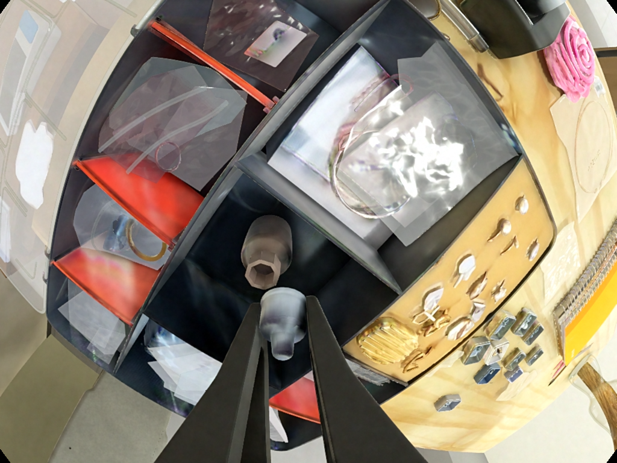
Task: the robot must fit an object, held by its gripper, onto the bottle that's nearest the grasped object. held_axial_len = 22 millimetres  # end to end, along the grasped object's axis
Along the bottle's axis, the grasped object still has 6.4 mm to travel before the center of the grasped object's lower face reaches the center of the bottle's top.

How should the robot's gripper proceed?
Swing the object's tail end 12° nearer to the camera, pivoting on its leading end. Move the object 9.3 mm to the left and 6.5 mm nearer to the camera. Then guide it straight on.

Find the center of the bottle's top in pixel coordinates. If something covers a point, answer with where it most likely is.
[262, 275]

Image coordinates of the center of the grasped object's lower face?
[284, 303]

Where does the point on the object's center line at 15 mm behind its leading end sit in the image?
[283, 338]

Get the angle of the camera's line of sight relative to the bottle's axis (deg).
32

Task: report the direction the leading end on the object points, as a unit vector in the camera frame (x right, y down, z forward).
[-0.04, -0.55, 0.83]

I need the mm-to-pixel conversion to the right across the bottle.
2.7

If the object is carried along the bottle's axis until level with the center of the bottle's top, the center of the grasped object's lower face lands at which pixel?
[285, 292]

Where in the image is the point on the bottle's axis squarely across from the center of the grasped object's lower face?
[260, 284]
